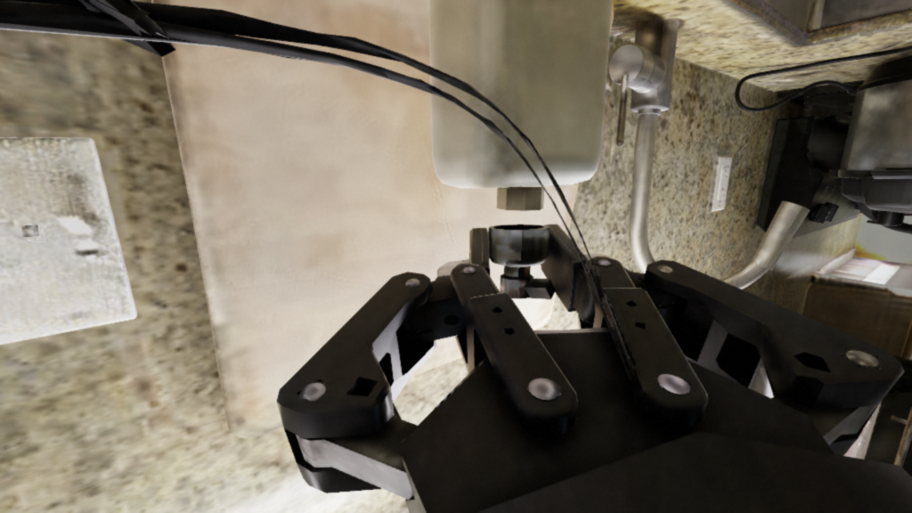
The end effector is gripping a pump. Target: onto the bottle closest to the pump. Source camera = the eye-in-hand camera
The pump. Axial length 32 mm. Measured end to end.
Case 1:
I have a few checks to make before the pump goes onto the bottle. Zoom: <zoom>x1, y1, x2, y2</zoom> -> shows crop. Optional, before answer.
<zoom>440, 170, 590, 320</zoom>
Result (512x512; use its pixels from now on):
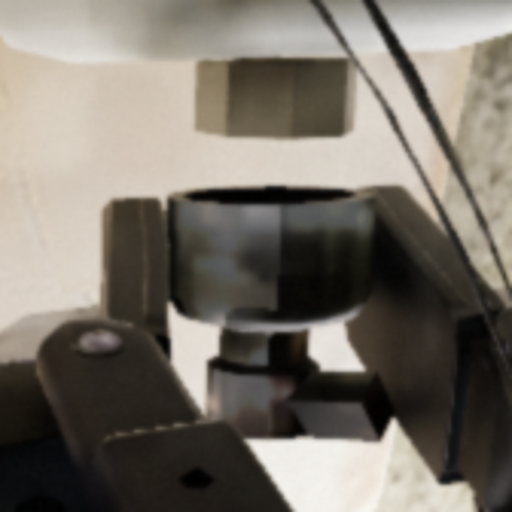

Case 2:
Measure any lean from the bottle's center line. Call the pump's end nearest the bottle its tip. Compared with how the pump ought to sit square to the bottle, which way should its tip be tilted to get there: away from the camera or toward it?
Toward it

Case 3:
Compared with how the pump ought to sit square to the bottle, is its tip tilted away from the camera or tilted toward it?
Away from the camera

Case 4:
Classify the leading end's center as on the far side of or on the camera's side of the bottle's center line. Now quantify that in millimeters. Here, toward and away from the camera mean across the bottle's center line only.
Hard to tell from this view: probably between 15 mm to the camera's side and 0 mm. I'd look again from closer, or from another side.

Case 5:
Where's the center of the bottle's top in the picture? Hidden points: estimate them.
[274, 130]

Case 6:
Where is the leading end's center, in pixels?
[269, 190]

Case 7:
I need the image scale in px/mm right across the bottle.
8.1

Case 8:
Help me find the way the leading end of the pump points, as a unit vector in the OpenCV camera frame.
[0.00, -0.98, -0.20]

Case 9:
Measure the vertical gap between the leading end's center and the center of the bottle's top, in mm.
7 mm

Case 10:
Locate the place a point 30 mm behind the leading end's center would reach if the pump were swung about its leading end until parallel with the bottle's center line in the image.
[260, 420]

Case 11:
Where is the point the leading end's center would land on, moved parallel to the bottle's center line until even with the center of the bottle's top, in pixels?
[271, 133]
